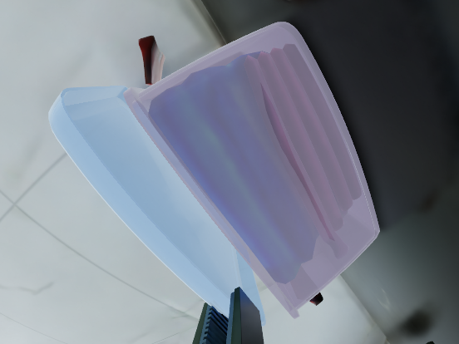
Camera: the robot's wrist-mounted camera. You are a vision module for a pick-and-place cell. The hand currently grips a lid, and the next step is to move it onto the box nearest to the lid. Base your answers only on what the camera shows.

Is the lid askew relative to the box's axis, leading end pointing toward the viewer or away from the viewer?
toward

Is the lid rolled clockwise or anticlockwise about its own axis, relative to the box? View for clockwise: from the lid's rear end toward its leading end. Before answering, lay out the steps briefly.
Across its leading end, its midline runs from [101, 85] to [254, 274]
Matched to the box, that would run from [99, 85] to [253, 272]
So it's rolled about 2° anticlockwise
Final answer: anticlockwise

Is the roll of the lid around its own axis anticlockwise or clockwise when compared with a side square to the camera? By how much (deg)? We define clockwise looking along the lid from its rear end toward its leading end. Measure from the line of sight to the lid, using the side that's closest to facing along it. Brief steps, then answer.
Across its leading end, its midline runs from [101, 85] to [254, 274]
Square to the camera, that would run from [118, 89] to [257, 295]
So it's rolled about 18° clockwise
Final answer: clockwise, 18°

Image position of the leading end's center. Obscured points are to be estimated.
[185, 194]

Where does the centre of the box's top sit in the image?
[217, 201]

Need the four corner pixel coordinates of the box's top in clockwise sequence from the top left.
[114, 89], [148, 93], [255, 241], [299, 325]

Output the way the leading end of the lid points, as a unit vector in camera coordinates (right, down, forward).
[0.82, -0.56, -0.15]

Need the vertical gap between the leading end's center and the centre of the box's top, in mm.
15.9 mm

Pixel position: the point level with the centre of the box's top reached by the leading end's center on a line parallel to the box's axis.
[203, 182]
